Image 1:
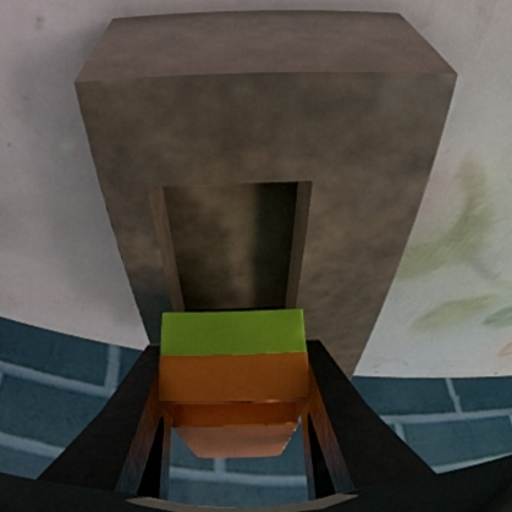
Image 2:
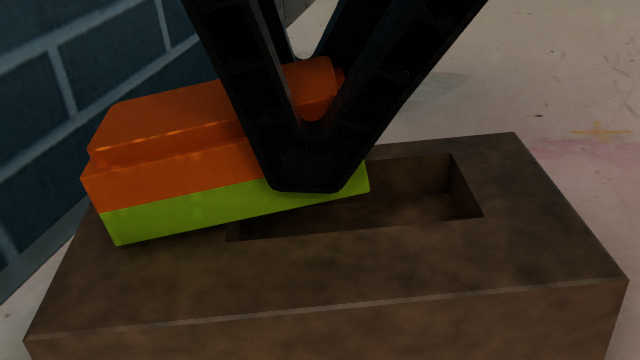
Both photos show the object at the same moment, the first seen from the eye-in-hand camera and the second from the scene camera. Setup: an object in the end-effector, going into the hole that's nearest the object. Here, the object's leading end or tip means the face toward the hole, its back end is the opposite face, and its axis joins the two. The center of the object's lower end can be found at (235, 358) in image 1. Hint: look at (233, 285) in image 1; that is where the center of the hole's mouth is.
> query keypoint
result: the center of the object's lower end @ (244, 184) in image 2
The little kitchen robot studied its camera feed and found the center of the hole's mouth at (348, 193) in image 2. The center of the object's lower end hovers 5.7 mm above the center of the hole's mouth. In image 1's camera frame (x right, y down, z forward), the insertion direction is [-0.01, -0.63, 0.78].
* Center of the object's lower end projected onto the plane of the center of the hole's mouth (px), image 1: (234, 340)
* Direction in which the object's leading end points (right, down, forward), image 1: [-0.01, -0.73, 0.69]
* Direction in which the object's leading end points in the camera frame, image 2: [0.21, 0.82, 0.54]

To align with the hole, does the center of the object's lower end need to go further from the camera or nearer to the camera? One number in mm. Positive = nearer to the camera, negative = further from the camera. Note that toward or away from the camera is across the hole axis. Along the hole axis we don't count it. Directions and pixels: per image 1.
+27.1

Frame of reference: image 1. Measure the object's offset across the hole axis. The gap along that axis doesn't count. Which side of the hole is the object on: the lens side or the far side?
the far side
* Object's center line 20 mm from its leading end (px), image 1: (236, 428)
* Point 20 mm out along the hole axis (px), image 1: (235, 360)
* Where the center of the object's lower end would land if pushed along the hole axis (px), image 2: (247, 202)
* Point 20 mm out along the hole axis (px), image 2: (345, 127)

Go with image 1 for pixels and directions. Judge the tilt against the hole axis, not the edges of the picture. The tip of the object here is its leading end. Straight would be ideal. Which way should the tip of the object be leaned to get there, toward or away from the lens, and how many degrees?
Away from the lens, 8°

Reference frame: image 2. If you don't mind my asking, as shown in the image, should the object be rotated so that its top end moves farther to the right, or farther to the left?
Its top end should move 8° farther to the right.

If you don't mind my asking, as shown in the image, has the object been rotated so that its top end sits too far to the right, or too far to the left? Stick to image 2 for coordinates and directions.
Its top end sits 8° too far to the left.
